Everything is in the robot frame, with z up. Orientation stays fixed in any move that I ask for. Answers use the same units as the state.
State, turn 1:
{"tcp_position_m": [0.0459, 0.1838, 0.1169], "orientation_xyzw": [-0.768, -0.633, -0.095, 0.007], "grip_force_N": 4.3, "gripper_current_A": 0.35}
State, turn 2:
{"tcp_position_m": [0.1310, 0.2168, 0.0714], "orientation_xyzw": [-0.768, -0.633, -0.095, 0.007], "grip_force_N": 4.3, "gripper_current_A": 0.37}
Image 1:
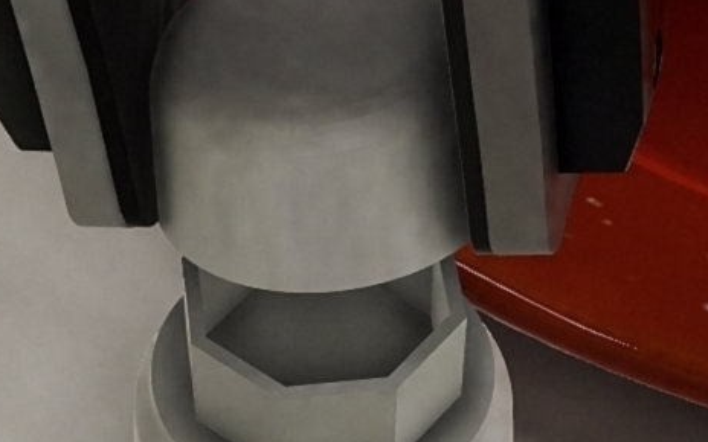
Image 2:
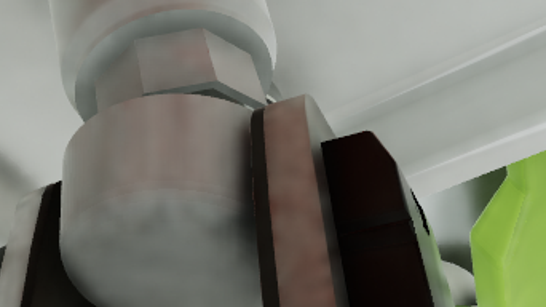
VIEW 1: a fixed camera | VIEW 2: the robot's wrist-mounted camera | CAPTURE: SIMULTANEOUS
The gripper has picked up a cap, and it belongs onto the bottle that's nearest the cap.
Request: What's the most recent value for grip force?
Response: 4.3 N

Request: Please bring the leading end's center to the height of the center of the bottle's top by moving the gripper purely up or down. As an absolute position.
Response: [0.1310, 0.2168, 0.0616]

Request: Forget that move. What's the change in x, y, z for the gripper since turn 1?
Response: [0.0851, 0.0330, -0.0455]
